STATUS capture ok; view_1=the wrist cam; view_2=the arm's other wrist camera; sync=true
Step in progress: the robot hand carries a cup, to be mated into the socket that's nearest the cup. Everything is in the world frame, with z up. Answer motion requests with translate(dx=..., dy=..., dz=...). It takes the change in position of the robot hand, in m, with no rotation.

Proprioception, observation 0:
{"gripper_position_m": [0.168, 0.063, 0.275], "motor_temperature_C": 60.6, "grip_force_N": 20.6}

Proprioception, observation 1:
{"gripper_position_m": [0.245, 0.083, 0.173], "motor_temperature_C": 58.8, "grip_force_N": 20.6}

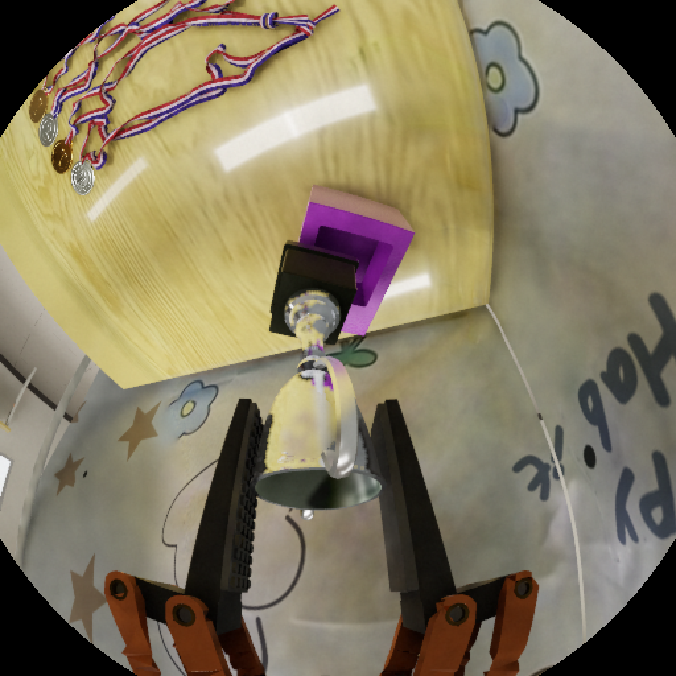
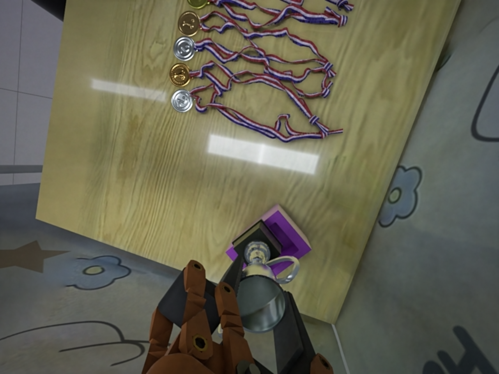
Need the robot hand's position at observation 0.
[0.168, 0.063, 0.275]
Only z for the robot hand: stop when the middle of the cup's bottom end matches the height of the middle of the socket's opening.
translate(dx=0.000, dy=0.000, dz=-0.017)
